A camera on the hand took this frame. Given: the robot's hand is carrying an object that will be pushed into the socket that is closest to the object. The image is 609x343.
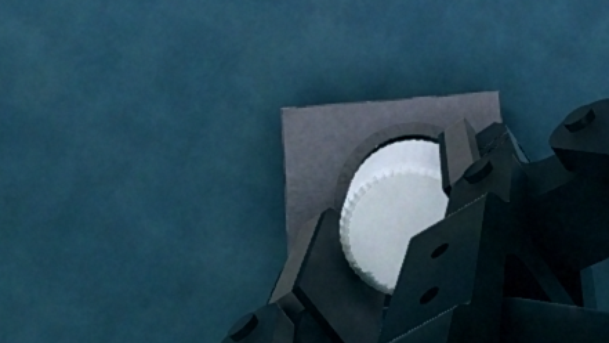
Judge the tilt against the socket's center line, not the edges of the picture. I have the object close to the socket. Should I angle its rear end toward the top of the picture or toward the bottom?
Top

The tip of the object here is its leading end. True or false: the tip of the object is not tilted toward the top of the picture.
False

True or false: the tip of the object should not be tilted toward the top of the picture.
True

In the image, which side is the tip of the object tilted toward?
Right

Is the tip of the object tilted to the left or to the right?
The tip is tilted to the right.

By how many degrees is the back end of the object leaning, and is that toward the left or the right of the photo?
2°, toward the left.
